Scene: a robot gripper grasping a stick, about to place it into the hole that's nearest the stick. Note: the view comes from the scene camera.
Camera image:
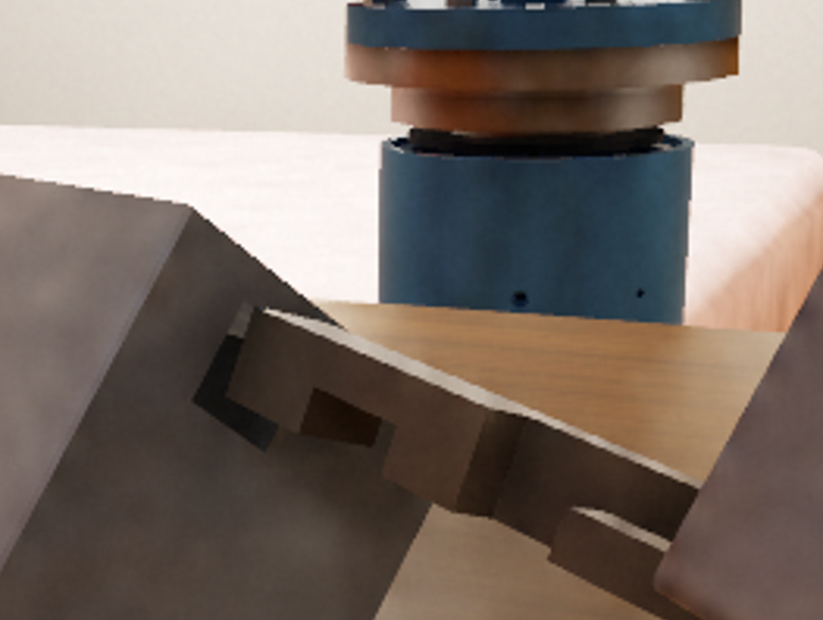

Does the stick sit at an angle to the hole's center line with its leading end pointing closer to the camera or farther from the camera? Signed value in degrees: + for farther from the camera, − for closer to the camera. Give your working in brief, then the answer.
If it were straight, the stick would be seen about 43° from end-on
It's seen about 42° from end-on
Its tail end leans 43 - 42 = 1° closer to the camera, so its leading end points farther from the camera
Answer: 1
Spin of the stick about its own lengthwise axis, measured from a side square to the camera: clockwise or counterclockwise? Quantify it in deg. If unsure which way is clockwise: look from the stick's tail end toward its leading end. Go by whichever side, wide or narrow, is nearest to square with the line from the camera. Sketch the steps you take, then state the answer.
Across its leading end, its midline runs from (262, 403) to (291, 314)
Square to the camera, that would run from (256, 402) to (296, 316)
So it's rolled about 10° counterclockwise
Answer: 10 degrees counterclockwise
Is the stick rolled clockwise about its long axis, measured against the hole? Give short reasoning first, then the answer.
Across its leading end, its midline runs from (262, 403) to (291, 314)
Matched to the hole, that would run from (251, 399) to (301, 319)
So it's rolled about 19° counterclockwise
Answer: no
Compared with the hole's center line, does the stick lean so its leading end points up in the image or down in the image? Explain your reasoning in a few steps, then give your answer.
Leading end at (276, 359)
30 mm back along its center line: (503, 464)
If it were straight, that would be at (523, 422)
The difference has a component of 45.8 px down in the image
At about 12.46 px/mm, that's 45.8 / 12.46 = 3.7 mm
Its tail end leans asin(3.7 / 30) = 7° that way, so its leading end points up in the image
Answer: up
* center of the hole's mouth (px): (254, 377)
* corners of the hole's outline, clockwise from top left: (244, 300), (315, 355), (265, 453), (191, 401)
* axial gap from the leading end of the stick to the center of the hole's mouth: 2.0 mm
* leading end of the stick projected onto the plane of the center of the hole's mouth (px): (262, 355)
